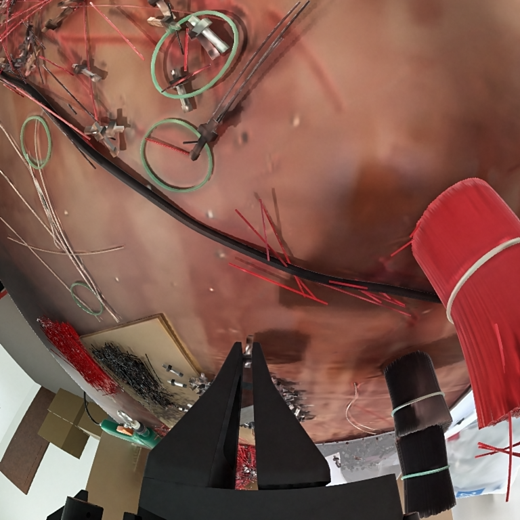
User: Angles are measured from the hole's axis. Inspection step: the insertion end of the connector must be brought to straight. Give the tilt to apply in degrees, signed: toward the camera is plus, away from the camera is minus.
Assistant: -18°
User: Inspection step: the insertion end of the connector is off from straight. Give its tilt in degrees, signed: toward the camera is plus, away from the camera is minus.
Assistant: 18°
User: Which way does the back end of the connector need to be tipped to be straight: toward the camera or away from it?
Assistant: The back end needs to be tipped toward the camera.
